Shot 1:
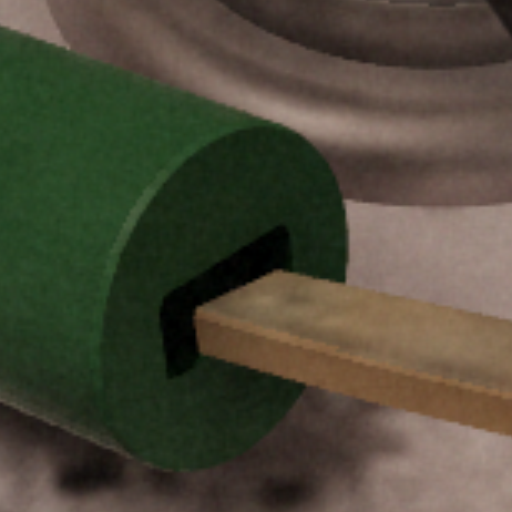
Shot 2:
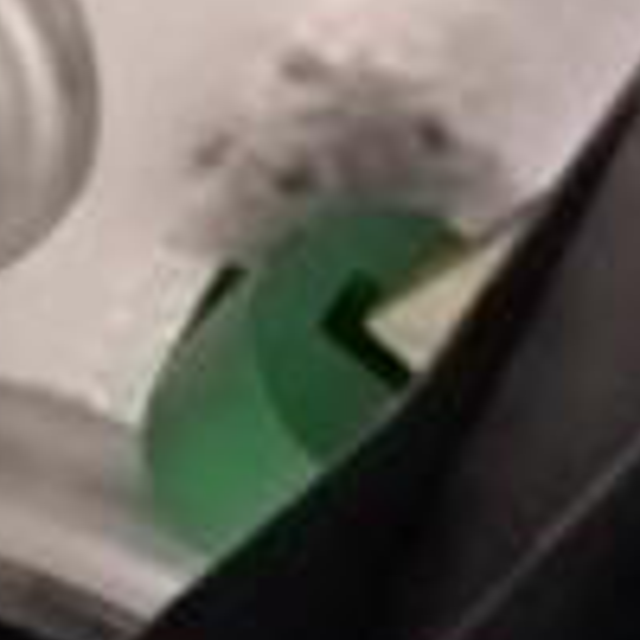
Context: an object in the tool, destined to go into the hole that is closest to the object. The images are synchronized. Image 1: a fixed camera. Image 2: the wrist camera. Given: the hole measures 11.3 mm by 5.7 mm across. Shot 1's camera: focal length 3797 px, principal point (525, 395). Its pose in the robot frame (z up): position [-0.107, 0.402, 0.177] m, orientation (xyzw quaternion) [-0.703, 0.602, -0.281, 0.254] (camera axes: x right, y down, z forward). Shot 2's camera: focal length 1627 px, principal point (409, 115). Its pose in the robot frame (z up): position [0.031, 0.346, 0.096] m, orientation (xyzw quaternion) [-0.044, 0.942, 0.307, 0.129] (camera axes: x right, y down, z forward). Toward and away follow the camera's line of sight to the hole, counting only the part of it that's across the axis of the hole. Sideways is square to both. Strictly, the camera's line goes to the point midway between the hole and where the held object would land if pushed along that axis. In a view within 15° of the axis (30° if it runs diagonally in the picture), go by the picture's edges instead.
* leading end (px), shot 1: (241, 309)
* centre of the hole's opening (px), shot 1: (228, 300)
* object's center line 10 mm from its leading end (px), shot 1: (363, 338)
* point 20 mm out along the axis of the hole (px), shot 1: (487, 402)
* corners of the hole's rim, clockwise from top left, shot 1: (157, 300), (288, 219), (296, 301), (168, 383)
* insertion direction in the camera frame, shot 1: [-0.77, -0.30, 0.56]
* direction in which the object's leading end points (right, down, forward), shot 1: [-0.75, -0.18, 0.64]
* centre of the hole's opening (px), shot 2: (401, 348)
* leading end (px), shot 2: (413, 345)
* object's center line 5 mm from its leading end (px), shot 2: (442, 330)
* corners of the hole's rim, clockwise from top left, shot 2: (357, 267), (483, 368), (445, 431), (315, 327)
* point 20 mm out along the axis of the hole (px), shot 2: (546, 239)
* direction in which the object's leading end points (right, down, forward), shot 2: [-0.37, 0.32, 0.87]
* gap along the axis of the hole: 1.4 mm
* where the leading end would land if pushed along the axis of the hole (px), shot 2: (405, 352)
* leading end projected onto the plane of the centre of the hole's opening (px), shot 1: (224, 303)
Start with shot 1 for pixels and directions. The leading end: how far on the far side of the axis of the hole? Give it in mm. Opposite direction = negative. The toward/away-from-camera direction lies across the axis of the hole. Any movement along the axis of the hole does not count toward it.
-0.3
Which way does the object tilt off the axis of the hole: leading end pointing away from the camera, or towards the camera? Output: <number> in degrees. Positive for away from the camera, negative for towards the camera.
6
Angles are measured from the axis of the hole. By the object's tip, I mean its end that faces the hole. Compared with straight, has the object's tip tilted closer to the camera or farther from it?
Farther from the camera.
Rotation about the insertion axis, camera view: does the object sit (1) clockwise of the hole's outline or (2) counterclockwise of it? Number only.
1
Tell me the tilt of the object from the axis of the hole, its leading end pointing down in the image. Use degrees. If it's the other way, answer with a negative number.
6
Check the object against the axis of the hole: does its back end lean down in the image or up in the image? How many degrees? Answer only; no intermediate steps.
6° up
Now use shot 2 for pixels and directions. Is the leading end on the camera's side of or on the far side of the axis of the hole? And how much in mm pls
0.1 mm to the far side
